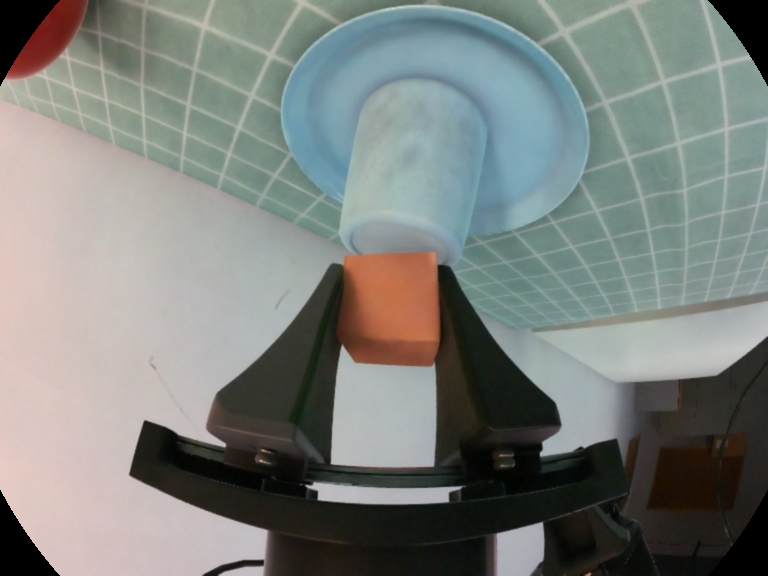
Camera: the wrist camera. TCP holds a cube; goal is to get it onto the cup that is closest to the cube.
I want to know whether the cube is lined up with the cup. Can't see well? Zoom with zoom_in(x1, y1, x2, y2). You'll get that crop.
zoom_in(260, 150, 530, 420)
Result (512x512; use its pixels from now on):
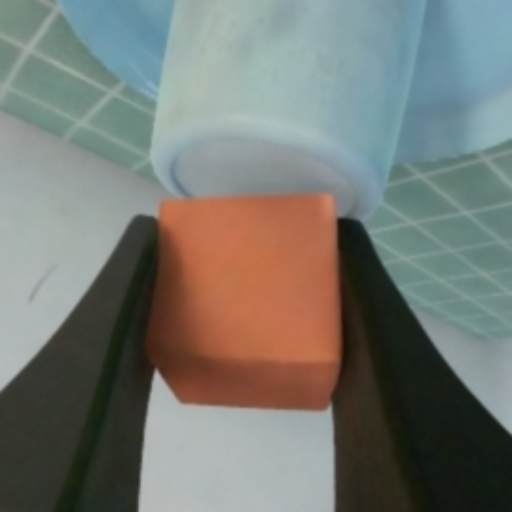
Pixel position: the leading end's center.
(252, 241)
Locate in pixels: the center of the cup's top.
(263, 188)
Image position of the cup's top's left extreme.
(150, 166)
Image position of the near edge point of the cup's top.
(276, 126)
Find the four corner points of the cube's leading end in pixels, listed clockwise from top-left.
(156, 198), (335, 193), (328, 276), (187, 277)
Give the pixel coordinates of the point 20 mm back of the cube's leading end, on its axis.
(249, 325)
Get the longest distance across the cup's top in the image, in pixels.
234
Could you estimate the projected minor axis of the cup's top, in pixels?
105
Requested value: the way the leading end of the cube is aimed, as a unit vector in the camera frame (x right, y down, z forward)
[0.04, -0.88, 0.47]
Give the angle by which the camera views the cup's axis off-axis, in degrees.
64
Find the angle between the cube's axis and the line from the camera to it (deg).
60
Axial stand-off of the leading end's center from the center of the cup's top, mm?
15.2 mm
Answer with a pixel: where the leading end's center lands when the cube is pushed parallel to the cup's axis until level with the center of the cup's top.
(264, 180)
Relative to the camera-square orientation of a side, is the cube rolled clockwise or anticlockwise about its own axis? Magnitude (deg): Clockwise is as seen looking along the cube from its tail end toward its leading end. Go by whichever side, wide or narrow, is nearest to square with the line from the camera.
6° anticlockwise
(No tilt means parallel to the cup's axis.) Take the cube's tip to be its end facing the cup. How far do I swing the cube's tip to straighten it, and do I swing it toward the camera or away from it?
10°, toward the camera
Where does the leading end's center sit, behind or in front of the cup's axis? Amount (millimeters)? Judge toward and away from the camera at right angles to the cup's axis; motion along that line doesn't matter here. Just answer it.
3.9 mm in front
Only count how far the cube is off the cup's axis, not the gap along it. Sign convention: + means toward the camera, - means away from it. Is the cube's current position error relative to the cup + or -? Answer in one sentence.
The error is +.
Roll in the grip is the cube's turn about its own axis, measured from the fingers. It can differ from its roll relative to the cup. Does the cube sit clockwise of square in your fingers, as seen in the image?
No
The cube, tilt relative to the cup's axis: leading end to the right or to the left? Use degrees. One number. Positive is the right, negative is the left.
-8
